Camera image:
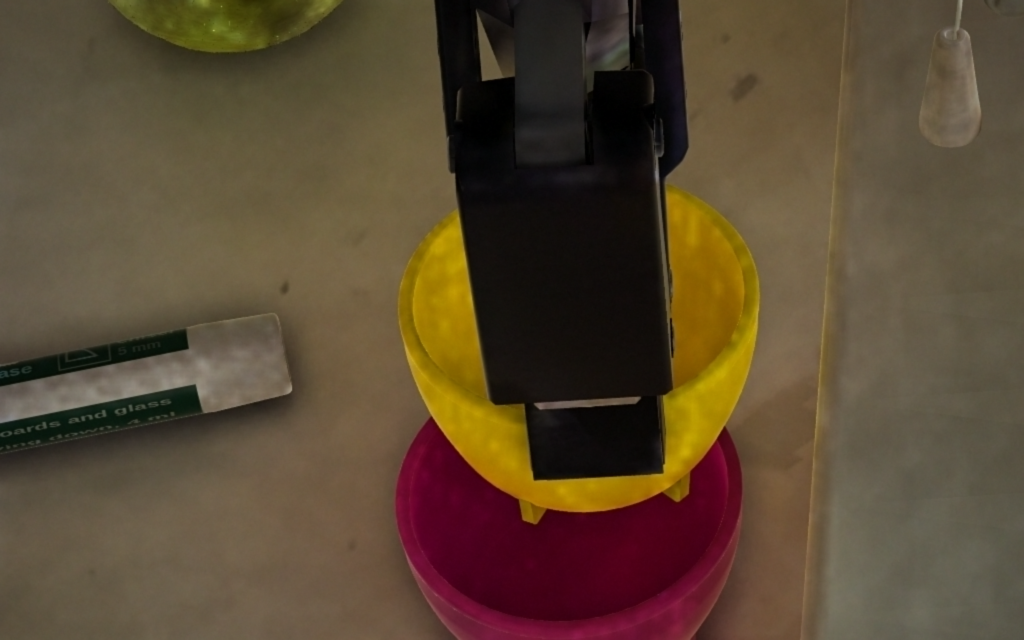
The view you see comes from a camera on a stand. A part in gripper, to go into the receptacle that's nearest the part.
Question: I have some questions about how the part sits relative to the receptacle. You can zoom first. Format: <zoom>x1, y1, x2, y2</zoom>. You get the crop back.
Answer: <zoom>340, 70, 910, 640</zoom>
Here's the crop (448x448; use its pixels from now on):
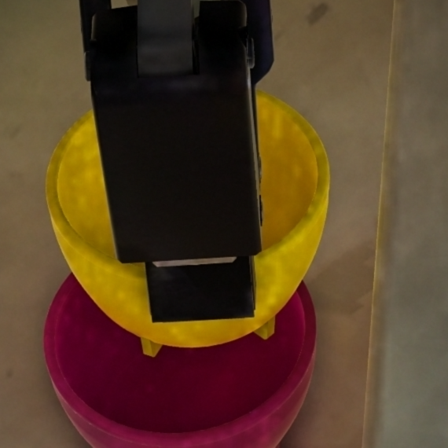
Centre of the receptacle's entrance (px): [178, 328]
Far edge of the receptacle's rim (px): [165, 230]
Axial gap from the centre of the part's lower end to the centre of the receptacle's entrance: 2.4 mm
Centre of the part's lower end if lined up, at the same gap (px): [177, 321]
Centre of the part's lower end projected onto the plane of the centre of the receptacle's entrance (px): [196, 293]
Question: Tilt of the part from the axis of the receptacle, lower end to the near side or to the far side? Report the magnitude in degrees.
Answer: 5° to the near side
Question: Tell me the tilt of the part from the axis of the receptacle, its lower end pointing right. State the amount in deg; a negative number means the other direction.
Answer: -2
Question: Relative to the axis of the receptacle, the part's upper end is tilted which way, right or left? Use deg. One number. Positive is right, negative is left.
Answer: 2
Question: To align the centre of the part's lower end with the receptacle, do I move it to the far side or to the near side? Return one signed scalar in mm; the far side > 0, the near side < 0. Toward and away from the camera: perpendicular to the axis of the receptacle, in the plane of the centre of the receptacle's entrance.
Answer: -8.7
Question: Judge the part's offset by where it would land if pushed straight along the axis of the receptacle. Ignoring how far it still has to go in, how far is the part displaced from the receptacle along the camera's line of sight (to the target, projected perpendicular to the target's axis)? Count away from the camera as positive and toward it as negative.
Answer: +8.7 mm
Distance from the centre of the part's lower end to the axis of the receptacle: 10.0 mm
